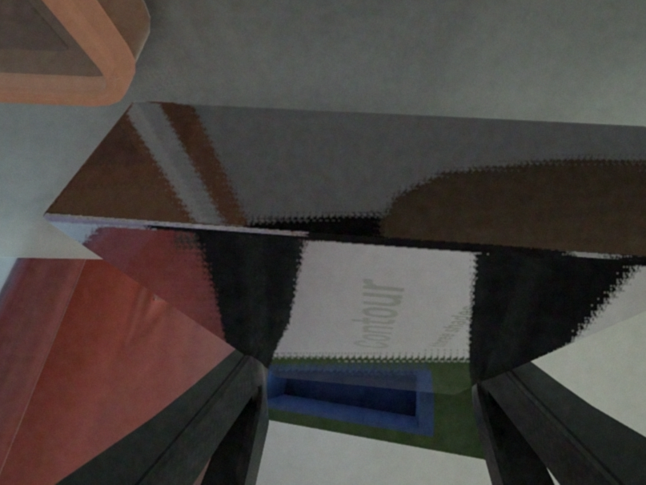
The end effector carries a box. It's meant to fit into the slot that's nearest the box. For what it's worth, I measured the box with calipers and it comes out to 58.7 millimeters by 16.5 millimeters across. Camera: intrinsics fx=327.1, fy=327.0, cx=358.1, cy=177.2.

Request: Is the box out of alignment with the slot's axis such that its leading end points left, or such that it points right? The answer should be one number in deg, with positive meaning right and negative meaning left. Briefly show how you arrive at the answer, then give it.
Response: Leading end at (365, 357)
50 mm back along its center line: (367, 315)
If it were straight, that would be at (344, 359)
The difference has a component of 23.1 px right
At about 4.61 px/mm, that's 23.1 / 4.61 = 5.0 mm
Its tail end leans asin(5.0 / 50) = 6° that way, so its leading end points left
Answer: -6
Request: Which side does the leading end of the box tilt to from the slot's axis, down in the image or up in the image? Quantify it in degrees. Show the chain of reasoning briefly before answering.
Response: Leading end at (365, 357)
50 mm back along its center line: (367, 315)
If it were straight, that would be at (344, 359)
The difference has a component of 43.9 px up in the image
At about 5.16 px/mm, that's 43.9 / 5.16 = 8.5 mm
Its tail end leans asin(8.5 / 50) = 10° that way, so its leading end points down in the image
Answer: Down, 10 deg
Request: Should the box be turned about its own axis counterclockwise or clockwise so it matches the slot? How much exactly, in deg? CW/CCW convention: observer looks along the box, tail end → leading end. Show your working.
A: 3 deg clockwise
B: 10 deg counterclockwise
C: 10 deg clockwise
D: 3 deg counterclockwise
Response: Across its leading end, its midline runs from (281, 349) to (452, 365)
Matched to the slot, that would run from (282, 345) to (453, 370)
So it's rolled about 3° counterclockwise
Answer: A
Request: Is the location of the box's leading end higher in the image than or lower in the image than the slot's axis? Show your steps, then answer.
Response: Leading end at (365, 357), slot at (341, 386)
Gap along the axis ≈ 24.0 mm
Pushed straight in, it lands at (371, 357)
Its miss has a component of 29.0 px up in the image
Scale that way ≈ 2.9 px/mm
Offset = 29.0 / 2.9 = 10.0 mm
Answer: Higher
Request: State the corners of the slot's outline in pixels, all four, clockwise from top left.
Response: (274, 348), (420, 370), (418, 429), (262, 401)
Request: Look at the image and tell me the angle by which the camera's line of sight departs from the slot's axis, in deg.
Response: 10 deg
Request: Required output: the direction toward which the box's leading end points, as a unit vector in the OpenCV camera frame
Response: [0.01, 0.62, 0.79]
